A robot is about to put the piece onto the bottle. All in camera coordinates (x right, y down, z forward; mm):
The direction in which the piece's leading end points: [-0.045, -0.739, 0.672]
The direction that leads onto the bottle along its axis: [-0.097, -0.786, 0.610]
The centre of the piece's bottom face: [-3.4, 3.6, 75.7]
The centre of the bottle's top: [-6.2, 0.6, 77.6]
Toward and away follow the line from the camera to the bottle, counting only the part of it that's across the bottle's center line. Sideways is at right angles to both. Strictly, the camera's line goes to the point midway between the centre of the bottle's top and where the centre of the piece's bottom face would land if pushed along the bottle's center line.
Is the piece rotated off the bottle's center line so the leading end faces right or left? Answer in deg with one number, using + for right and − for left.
3
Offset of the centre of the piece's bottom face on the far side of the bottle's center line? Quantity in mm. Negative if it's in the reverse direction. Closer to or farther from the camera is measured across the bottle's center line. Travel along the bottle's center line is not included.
0.3
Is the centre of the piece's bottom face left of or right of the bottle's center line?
right
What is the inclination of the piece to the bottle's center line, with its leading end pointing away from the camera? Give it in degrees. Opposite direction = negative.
4
